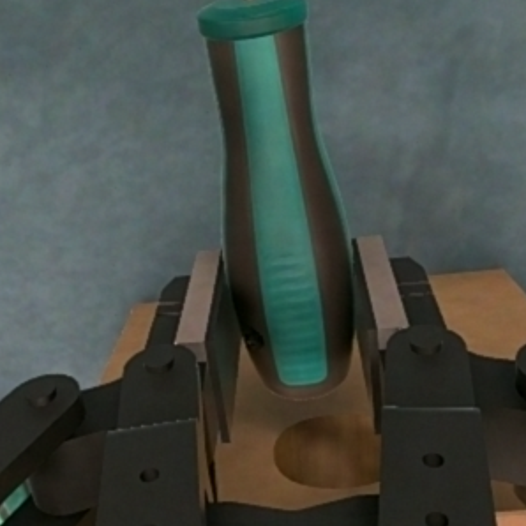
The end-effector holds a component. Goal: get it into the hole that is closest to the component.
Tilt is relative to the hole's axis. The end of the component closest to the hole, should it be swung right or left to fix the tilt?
It should be swung left.

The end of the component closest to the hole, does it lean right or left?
It leans right.

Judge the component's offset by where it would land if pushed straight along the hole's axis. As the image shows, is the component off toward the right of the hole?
No

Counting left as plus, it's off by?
5.6 mm

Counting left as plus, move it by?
-5.6 mm

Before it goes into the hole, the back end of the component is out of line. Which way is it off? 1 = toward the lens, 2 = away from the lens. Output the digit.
1
